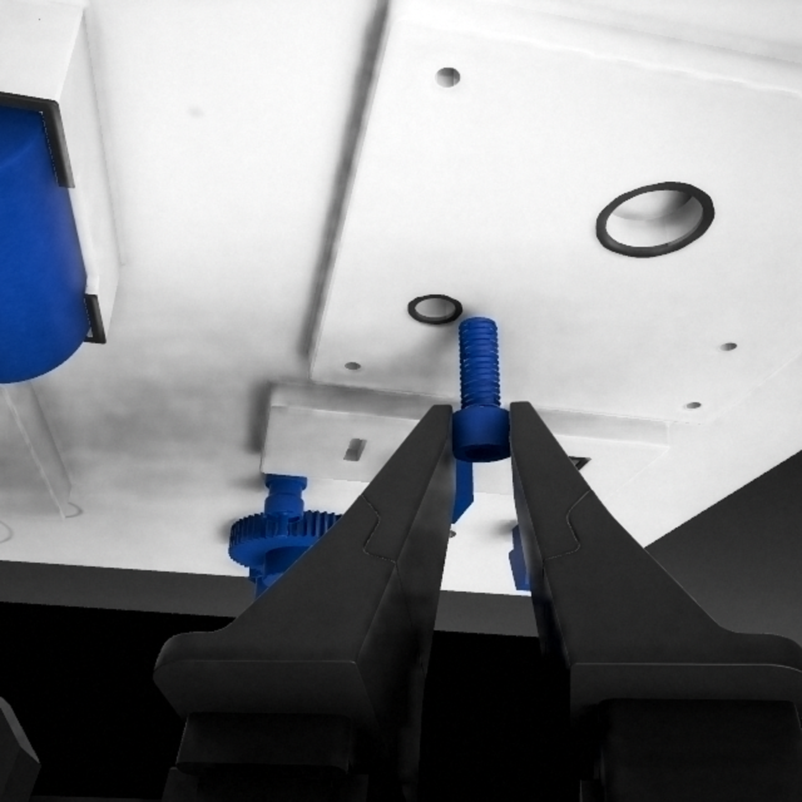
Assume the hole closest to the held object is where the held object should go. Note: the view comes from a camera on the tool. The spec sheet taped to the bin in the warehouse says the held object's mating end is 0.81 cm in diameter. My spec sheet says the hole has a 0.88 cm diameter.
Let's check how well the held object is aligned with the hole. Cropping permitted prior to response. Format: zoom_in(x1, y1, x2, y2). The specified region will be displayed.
zoom_in(360, 250, 610, 500)
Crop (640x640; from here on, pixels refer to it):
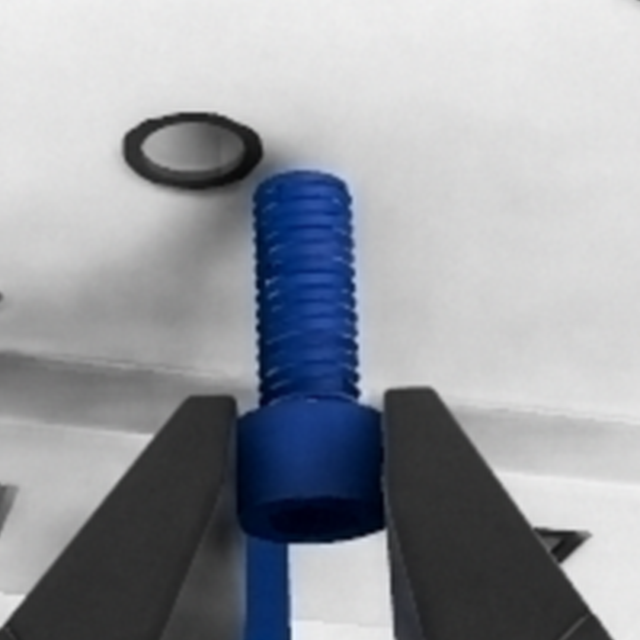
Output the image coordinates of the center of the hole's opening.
(192, 151)
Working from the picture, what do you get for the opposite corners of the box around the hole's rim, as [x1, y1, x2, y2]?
[140, 122, 244, 179]
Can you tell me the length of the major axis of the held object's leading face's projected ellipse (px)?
99
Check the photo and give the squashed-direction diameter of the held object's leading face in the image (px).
43
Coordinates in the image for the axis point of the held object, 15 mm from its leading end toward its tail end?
(308, 362)
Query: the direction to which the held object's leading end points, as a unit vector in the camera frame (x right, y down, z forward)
[0.00, -0.93, 0.36]
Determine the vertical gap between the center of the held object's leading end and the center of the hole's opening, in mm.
4.8
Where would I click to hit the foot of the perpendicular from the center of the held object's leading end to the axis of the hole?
(193, 200)
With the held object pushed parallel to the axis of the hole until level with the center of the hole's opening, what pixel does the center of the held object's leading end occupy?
(300, 143)
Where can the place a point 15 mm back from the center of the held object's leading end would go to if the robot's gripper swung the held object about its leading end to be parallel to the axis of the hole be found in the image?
(307, 354)
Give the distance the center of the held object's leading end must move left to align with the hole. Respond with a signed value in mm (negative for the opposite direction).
9.0
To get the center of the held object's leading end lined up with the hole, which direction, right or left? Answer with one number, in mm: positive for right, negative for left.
-9.0
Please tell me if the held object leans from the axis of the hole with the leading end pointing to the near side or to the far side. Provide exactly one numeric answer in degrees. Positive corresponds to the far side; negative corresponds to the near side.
-6
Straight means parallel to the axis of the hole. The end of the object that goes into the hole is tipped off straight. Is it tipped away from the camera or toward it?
toward
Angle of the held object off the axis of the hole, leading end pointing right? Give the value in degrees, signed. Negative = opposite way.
0
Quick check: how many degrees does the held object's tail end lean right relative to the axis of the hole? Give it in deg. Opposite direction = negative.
0
